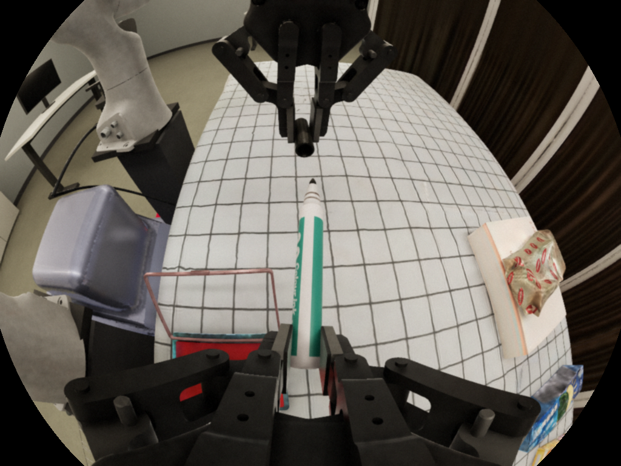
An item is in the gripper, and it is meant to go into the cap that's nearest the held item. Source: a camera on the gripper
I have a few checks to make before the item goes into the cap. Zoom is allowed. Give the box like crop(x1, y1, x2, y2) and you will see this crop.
crop(270, 130, 370, 230)
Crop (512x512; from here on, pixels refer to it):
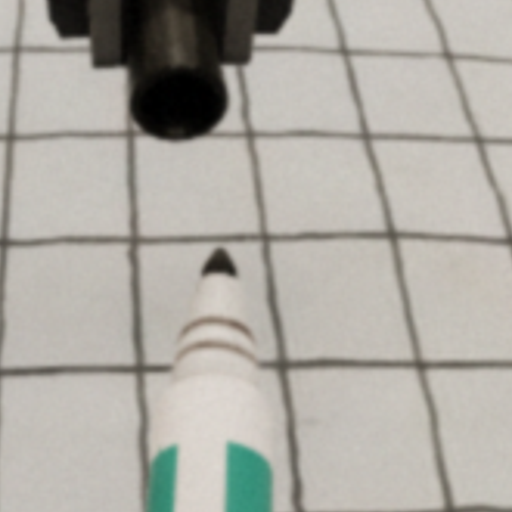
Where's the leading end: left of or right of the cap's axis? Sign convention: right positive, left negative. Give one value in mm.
2.7
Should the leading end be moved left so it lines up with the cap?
Yes
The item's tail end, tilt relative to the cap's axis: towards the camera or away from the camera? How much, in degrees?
Towards, 1°
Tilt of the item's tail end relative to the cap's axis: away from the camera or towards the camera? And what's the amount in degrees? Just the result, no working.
Towards, 1°
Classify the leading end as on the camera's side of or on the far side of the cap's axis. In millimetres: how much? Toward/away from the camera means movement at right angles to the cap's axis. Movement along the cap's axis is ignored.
Far side, 8.1 mm
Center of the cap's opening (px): (179, 106)
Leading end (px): (220, 250)
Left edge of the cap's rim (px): (140, 112)
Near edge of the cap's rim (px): (174, 75)
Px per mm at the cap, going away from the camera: 4.7
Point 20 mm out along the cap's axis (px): (192, 188)
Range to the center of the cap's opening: 18.8 cm
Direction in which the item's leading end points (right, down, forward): [0.04, -0.86, 0.51]
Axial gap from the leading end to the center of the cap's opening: 25.9 mm
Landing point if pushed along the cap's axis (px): (202, 140)
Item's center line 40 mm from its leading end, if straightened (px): (256, 469)
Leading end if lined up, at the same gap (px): (196, 215)
